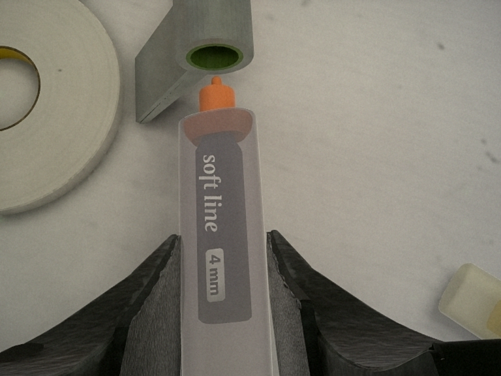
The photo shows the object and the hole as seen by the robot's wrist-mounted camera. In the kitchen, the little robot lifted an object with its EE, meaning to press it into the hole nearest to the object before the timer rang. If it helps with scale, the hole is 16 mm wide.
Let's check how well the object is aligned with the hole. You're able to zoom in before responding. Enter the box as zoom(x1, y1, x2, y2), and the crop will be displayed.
zoom(120, 10, 300, 190)
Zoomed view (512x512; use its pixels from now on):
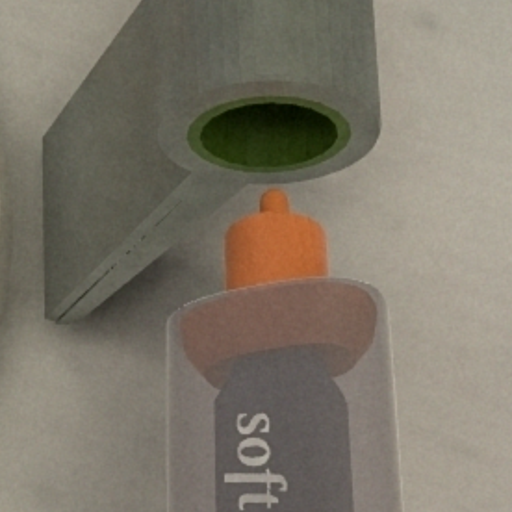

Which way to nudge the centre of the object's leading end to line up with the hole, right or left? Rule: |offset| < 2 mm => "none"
none

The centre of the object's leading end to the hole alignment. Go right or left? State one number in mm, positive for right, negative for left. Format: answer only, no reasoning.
-0.2

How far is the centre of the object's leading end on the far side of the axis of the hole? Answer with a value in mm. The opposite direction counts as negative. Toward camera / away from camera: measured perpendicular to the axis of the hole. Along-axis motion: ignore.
+0.4

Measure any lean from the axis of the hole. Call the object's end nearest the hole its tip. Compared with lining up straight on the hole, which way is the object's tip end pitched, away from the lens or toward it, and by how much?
Away from the lens, 11°

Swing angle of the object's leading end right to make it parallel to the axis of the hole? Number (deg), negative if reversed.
-1

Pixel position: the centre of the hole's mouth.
(269, 136)

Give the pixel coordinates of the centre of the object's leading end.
(273, 191)

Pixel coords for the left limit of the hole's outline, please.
(199, 138)

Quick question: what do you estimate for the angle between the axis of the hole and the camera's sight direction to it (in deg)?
63

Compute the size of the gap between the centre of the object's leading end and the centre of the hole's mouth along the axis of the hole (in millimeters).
6.8

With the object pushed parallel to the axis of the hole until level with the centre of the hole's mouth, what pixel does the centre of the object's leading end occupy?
(271, 137)

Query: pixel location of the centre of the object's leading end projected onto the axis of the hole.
(271, 190)

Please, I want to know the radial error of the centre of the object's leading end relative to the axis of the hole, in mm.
0.4
